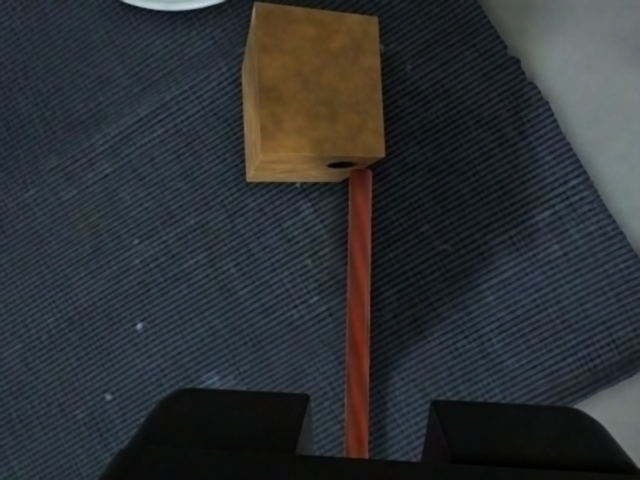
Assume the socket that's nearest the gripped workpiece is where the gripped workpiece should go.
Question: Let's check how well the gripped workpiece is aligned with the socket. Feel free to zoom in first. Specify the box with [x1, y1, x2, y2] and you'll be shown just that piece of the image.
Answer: [300, 110, 410, 220]
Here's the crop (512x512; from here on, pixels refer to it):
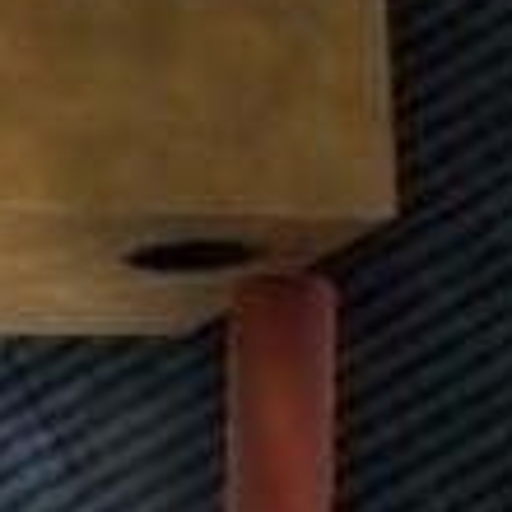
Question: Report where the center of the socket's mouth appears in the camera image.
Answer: x=194, y=257
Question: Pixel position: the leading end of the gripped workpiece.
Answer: x=282, y=286
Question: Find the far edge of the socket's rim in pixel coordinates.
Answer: x=196, y=270
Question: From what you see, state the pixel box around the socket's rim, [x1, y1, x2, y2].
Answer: [129, 242, 260, 270]
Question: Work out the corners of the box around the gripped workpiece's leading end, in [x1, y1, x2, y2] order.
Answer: [231, 271, 333, 299]
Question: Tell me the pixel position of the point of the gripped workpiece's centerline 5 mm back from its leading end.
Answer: x=281, y=346
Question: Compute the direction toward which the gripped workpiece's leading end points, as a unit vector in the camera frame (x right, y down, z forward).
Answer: [0.03, -0.99, 0.10]
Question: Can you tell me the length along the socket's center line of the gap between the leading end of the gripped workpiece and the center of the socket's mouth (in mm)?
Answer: 2.7 mm
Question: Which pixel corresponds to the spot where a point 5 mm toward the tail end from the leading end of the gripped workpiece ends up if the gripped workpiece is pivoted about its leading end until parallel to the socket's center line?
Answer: x=285, y=347
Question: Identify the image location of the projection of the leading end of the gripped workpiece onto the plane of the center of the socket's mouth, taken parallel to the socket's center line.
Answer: x=280, y=252
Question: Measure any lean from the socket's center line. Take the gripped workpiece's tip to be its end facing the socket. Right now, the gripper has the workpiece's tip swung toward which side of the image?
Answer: Right
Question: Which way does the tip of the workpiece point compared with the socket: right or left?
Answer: Right
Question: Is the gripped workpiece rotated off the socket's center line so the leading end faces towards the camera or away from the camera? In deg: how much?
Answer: Away, 5 degrees
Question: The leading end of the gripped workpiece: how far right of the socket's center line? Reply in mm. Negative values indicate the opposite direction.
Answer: +6.9
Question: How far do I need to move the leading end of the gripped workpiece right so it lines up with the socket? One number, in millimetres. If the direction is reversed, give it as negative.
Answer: -6.9
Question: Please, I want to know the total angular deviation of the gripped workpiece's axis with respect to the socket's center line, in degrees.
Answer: 6 degrees
